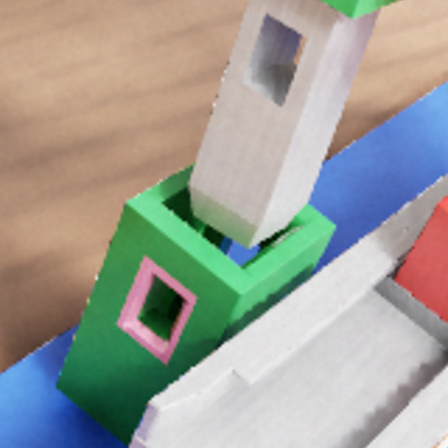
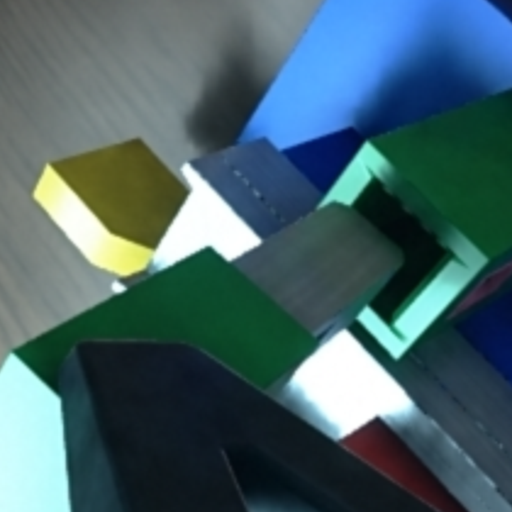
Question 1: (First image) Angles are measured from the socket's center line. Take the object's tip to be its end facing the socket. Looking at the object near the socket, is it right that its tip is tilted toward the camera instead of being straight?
Yes
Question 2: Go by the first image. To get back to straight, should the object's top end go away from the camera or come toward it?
Toward
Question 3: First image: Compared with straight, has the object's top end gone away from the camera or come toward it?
Away
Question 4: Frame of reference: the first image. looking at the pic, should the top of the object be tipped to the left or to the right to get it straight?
right
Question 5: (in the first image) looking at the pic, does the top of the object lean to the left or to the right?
left
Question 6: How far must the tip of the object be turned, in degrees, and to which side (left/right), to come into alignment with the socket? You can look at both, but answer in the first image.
4 degrees, left
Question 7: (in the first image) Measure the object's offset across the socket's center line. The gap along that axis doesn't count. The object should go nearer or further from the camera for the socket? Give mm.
Further, 3.3 mm.
